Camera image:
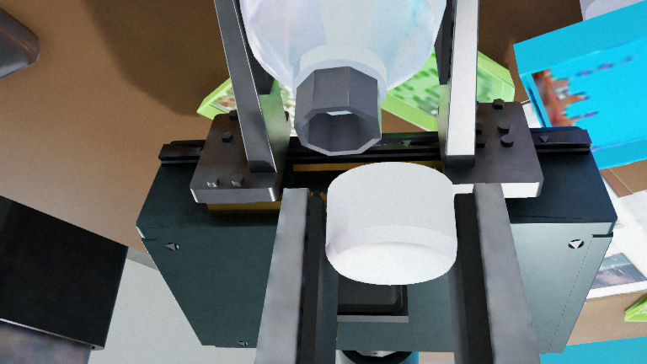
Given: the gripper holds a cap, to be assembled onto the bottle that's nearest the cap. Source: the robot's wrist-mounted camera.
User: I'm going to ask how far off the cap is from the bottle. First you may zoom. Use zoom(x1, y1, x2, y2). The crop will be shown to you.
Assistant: zoom(260, 10, 580, 330)
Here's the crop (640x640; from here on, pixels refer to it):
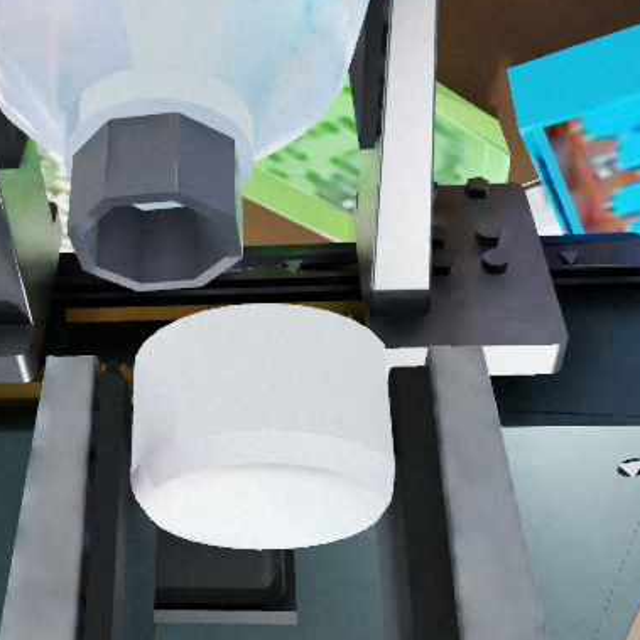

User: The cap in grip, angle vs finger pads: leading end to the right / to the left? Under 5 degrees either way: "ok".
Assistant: ok

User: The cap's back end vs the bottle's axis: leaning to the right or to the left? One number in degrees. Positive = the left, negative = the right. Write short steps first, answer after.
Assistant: Leading end at [260, 370]
10 mm back along its center line: [262, 476]
If it were straight, that would be at [262, 476]
The difference has a component of 0.7 px to the right
At about 12.21 px/mm, that's 0.7 / 12.21 = 0.1 mm
Its back end leans asin(0.1 / 10) = 1° that way, so its leading end points to the left
Answer: -1

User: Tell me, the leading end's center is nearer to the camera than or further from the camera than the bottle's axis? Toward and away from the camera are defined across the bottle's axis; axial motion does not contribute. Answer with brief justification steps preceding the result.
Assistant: Leading end at [260, 370], bottle at [155, 244]
Gap along the axis ≈ 14.3 mm
Pushed straight on, it lands at [257, 236]
Its miss has a component of 8.9 px nearer to the camera
Scale that way ≈ 6.08 px/mm
Offset = 8.9 / 6.08 = 1.5 mm
Answer: nearer
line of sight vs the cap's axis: 61 degrees
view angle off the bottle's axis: 55 degrees
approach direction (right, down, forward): [0.04, -0.87, 0.49]
